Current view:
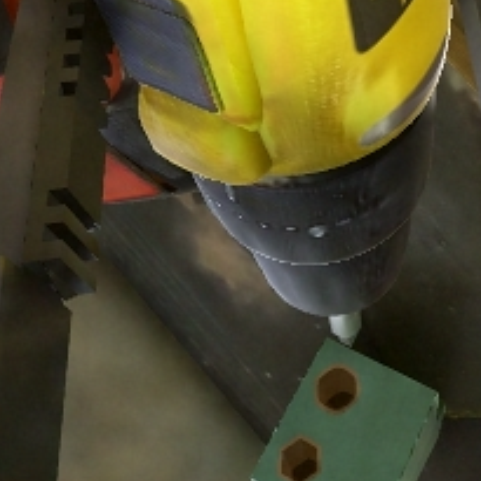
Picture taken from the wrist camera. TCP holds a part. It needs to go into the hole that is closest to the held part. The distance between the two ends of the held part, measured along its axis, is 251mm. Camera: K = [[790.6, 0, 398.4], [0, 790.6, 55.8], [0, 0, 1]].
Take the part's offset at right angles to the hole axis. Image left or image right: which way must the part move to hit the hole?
Image left
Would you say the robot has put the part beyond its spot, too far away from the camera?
Yes
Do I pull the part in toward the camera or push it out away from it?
Pull it in toward the camera, 4.6 mm.
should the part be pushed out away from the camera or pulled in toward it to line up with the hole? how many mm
pulled in toward the camera, 4.6 mm
